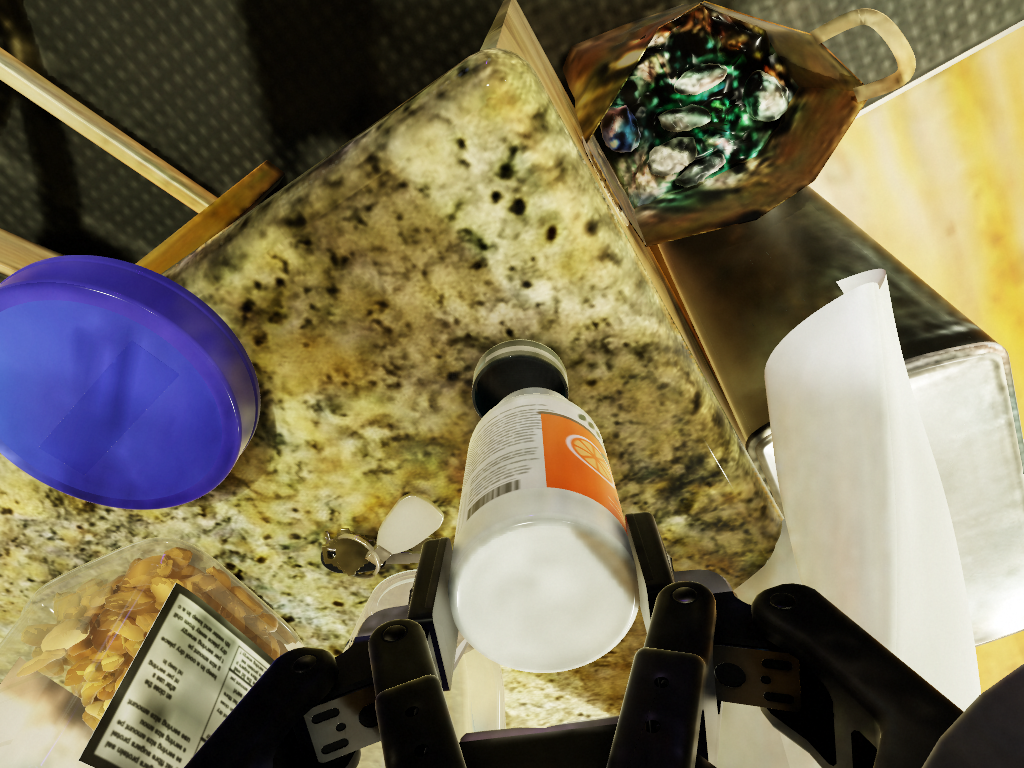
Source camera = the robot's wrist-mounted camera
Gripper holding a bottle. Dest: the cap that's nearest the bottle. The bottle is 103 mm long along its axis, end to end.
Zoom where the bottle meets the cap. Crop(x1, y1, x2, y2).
crop(300, 188, 880, 768)
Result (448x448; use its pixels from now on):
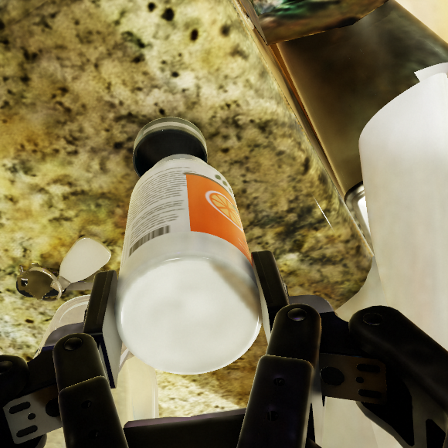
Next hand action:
Tilt the bottle's rear end 12° away from the camera, pivoting on its leading end. Move the bottle 6 mm left and 8 mm towards the camera. Then slide it straight in.
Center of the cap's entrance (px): (170, 161)
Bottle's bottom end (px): (181, 186)
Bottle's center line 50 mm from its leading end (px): (184, 236)
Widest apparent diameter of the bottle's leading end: 71 px
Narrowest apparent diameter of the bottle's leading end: 64 px
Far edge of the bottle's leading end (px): (181, 218)
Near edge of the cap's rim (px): (169, 131)
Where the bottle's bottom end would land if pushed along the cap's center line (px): (180, 173)
